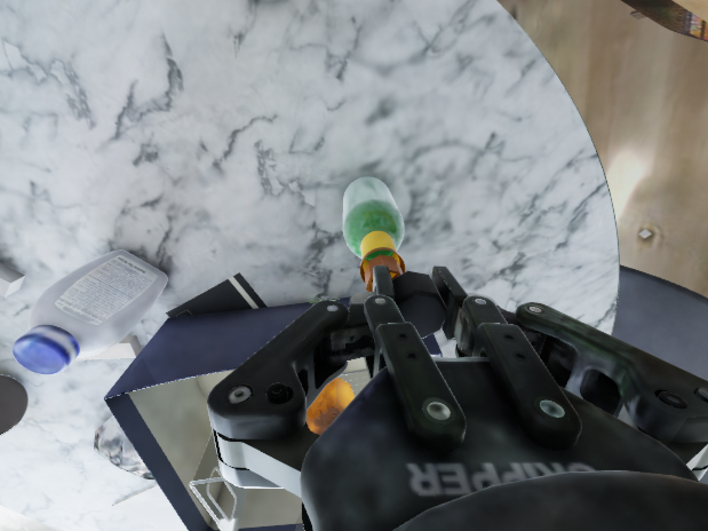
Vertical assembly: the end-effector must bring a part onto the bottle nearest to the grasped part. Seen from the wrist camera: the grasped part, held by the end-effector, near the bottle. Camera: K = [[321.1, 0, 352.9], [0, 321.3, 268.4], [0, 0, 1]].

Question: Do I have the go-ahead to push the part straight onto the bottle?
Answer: Not yet. Move the part 11 mm to the left. Then guide it straight on.
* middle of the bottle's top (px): (386, 286)
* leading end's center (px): (410, 292)
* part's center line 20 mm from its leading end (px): (418, 315)
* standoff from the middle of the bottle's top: 12 mm
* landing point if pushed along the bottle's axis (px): (406, 281)
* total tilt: 0.9°
